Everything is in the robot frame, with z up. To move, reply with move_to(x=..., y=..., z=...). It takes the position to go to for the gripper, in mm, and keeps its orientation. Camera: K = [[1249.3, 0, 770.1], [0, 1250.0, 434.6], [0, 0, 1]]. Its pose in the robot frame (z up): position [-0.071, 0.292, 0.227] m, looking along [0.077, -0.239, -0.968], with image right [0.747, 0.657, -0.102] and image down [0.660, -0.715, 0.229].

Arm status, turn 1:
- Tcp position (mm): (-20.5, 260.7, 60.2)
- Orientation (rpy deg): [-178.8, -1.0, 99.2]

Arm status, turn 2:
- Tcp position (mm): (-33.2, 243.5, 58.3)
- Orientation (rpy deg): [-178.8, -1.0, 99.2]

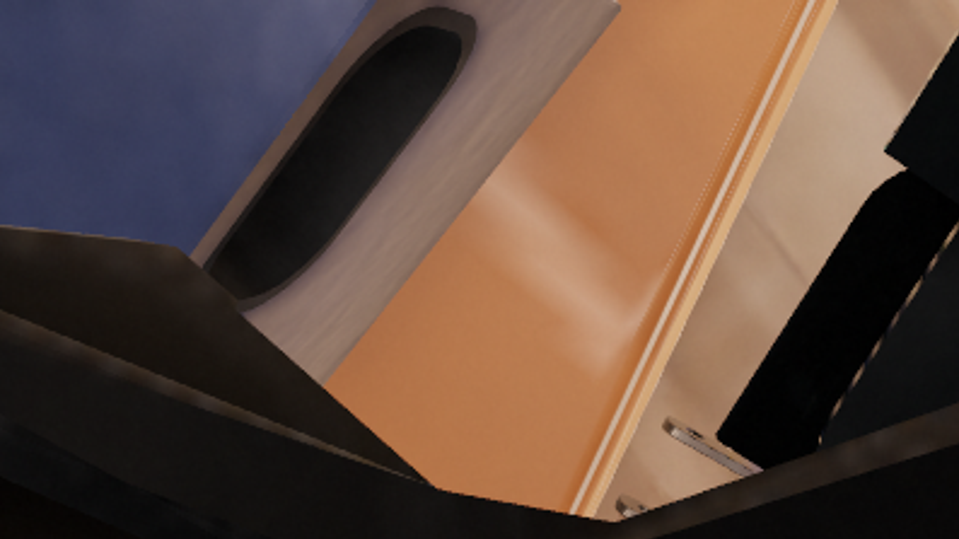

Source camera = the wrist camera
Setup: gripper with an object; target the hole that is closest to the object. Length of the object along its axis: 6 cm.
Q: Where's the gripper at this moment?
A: (-33.2, 243.5, 58.3)

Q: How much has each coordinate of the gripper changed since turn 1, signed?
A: (-12.7, -17.2, -1.9)

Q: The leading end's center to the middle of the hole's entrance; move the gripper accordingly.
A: move_to(x=-86.6, y=248.4, z=64.4)
